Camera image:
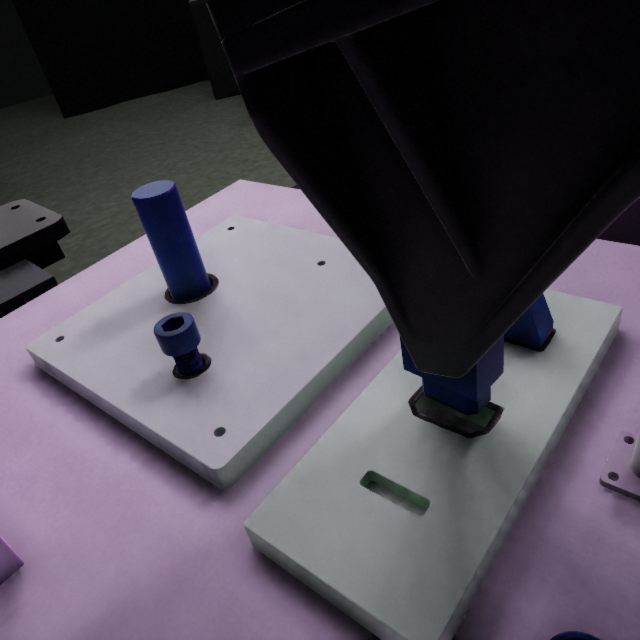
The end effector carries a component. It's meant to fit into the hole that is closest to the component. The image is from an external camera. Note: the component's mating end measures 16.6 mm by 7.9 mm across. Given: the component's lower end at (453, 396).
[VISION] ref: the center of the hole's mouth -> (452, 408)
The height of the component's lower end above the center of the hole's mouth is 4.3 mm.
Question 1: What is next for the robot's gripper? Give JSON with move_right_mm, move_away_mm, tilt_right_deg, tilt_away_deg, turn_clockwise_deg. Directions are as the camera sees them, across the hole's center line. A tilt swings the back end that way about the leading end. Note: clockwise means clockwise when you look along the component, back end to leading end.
{"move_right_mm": -0.4, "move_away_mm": -0.5, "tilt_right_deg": 1, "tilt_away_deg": -1, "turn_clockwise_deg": -6}
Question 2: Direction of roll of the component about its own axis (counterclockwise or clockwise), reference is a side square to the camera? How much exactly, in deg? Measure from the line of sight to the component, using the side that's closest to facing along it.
clockwise, 35°
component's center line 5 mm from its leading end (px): (452, 381)
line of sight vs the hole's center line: 43°
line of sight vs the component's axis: 46°
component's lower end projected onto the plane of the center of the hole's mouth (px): (454, 407)
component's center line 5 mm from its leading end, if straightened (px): (453, 382)
